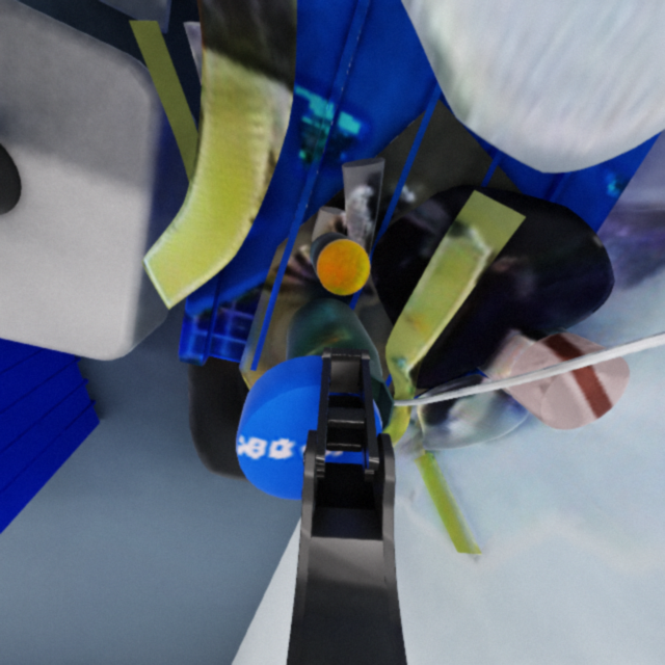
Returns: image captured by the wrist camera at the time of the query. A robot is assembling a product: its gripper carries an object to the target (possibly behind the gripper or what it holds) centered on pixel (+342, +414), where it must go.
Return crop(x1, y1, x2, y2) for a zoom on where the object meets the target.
crop(130, 250, 470, 590)
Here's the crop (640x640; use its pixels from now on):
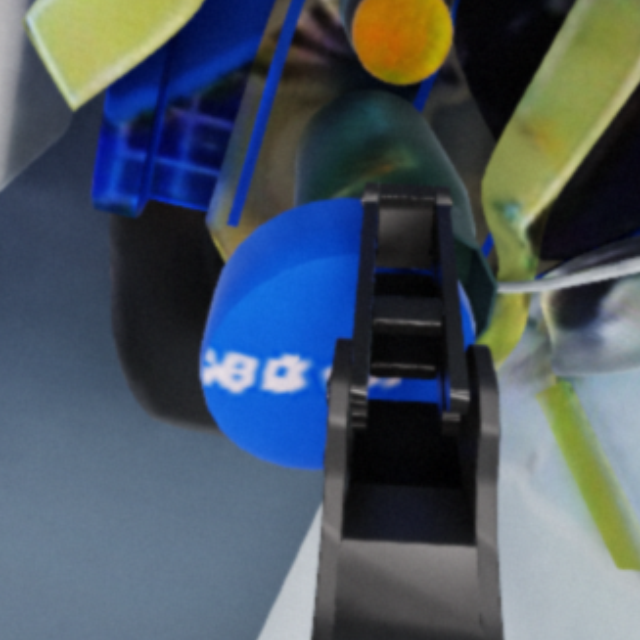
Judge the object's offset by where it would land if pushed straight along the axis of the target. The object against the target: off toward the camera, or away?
toward the camera
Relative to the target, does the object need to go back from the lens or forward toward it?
Back from the lens, 13.2 mm.
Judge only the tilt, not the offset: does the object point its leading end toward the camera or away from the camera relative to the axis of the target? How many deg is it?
away, 1°
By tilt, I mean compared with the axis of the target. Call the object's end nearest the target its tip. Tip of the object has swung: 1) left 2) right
1
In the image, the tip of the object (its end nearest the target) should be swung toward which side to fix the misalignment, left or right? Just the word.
right
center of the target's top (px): (400, 308)
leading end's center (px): (337, 305)
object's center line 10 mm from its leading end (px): (341, 327)
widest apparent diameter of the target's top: 197 px
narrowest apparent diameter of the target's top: 156 px
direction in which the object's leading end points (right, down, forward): [-0.18, -0.37, 0.91]
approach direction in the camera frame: [-0.13, -0.40, 0.91]
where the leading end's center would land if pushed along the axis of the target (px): (336, 287)
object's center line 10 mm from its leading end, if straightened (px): (339, 328)
